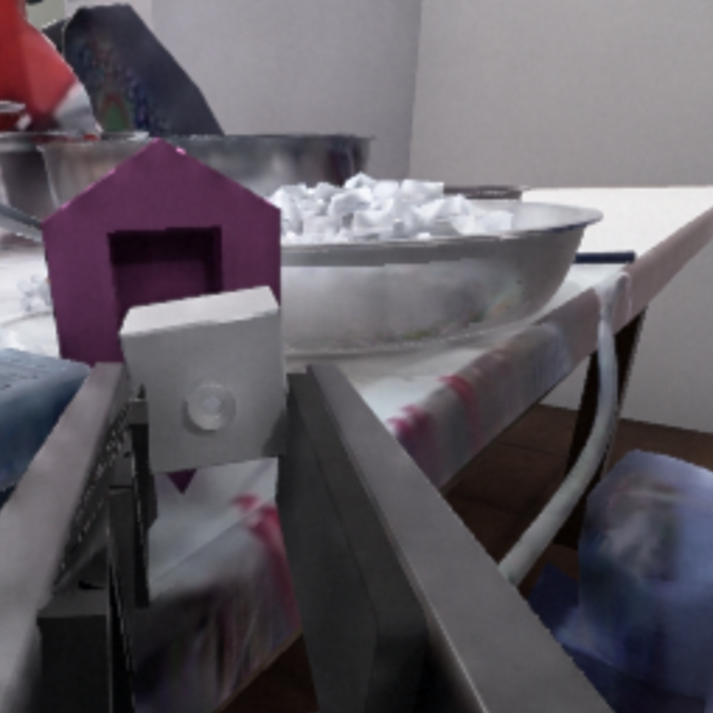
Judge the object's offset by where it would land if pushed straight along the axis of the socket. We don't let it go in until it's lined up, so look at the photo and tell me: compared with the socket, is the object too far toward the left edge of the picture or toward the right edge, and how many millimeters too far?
Toward the right edge, 2.4 mm
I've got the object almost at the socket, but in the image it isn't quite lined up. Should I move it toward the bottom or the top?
top
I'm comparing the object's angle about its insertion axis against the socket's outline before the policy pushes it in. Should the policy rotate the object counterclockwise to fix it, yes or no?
No.
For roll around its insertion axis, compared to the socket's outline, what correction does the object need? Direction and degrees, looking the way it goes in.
Clockwise 7°
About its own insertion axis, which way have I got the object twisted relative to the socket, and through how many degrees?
Counterclockwise, through 7 degrees.
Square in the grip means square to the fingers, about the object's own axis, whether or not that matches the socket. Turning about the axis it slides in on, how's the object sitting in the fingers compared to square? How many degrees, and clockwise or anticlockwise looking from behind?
10 degrees anticlockwise
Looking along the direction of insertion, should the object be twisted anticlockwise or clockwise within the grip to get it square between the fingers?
clockwise
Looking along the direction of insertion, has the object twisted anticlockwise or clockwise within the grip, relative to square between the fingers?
anticlockwise
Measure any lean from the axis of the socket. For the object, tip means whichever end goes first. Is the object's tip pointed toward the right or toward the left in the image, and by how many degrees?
Toward the right, 7°
